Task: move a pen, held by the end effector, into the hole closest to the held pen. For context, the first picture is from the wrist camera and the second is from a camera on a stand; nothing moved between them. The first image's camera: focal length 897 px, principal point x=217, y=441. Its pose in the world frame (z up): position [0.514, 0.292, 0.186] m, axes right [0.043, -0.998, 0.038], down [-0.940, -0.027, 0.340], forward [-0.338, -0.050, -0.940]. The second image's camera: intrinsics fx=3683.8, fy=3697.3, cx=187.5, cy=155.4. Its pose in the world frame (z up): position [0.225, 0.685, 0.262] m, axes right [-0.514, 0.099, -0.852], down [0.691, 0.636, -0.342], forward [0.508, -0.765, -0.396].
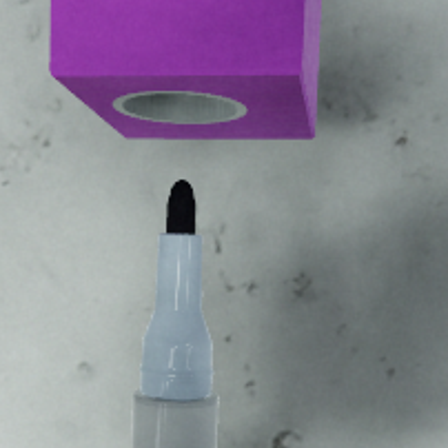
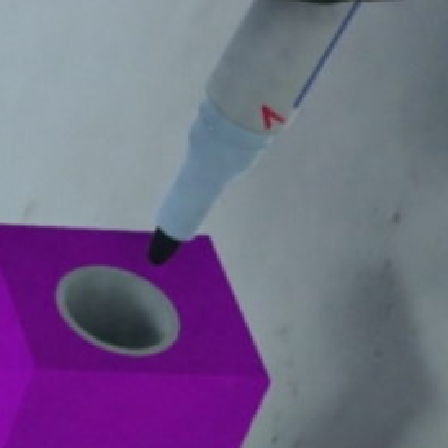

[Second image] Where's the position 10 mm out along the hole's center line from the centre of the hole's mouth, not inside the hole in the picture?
x=139, y=259
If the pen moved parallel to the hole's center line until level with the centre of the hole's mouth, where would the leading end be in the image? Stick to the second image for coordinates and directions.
x=132, y=310
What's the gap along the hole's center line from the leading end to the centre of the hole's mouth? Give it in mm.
9.2 mm
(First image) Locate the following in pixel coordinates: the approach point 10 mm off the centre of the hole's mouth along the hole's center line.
x=177, y=182
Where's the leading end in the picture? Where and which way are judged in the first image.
x=182, y=179
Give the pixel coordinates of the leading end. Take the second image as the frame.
x=152, y=263
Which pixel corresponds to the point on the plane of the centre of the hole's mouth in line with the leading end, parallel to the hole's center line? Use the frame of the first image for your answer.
x=184, y=112
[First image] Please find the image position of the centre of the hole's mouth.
x=180, y=108
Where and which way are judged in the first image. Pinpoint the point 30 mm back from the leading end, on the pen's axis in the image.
x=175, y=386
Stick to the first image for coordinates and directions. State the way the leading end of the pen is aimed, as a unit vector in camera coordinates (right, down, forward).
[0.04, -0.97, -0.24]
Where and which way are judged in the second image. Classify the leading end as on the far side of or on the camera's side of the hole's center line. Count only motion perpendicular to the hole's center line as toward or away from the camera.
far side
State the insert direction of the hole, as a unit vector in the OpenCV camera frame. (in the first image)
[0.03, -0.99, -0.13]
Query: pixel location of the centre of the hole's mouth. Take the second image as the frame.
x=117, y=310
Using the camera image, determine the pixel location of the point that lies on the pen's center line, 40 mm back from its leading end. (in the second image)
x=275, y=56
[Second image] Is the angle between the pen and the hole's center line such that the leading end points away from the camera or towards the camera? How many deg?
towards, 2°
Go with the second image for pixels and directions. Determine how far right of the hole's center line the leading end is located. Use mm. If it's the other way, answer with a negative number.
+2.0
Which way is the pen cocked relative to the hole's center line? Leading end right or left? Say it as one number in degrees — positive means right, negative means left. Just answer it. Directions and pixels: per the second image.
-6
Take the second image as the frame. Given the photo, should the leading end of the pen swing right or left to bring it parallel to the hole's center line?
right
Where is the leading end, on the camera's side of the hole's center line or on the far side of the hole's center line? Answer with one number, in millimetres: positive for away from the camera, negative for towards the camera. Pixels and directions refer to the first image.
+2.3
